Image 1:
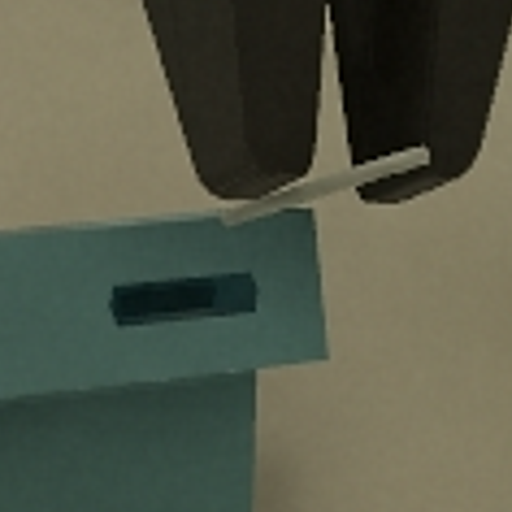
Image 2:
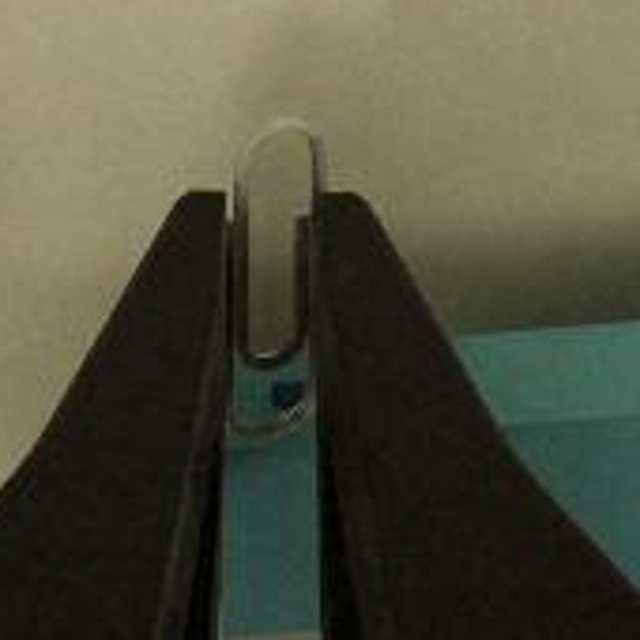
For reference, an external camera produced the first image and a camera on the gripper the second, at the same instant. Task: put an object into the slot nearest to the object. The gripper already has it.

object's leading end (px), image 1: (262, 207)
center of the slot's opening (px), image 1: (184, 299)
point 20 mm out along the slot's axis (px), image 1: (269, 308)
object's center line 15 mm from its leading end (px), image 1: (328, 185)
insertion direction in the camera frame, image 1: [-0.42, -0.06, 0.91]
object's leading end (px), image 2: (270, 437)
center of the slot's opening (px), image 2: (330, 391)
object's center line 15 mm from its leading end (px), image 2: (271, 281)
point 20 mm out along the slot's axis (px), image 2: (333, 173)
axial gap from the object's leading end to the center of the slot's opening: 1.2 mm
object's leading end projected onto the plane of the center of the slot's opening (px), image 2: (270, 450)
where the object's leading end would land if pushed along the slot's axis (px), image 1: (257, 207)
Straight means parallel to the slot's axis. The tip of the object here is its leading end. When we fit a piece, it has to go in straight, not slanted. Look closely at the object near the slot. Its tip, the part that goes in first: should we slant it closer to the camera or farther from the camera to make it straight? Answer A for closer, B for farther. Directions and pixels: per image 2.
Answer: A
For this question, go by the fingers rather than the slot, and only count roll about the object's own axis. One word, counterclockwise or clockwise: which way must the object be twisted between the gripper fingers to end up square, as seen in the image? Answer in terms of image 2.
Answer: clockwise
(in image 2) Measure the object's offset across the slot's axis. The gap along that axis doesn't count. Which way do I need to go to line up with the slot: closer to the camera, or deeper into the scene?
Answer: Deeper into the scene.
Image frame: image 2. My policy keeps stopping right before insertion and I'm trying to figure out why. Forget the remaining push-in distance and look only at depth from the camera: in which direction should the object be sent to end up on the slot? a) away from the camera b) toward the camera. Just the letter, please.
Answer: a
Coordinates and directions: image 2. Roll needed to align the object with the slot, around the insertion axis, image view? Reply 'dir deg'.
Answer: cw 12
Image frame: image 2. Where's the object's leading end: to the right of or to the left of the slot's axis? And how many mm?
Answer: left, 4.6 mm
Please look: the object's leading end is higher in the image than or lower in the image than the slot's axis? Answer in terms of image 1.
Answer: higher
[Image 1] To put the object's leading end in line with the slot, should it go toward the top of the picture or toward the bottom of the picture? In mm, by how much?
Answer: down, 5.9 mm
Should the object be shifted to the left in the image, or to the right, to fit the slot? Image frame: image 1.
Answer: It should be shifted to the left.
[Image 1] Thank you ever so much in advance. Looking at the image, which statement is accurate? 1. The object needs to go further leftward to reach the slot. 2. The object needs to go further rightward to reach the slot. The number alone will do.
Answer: 1
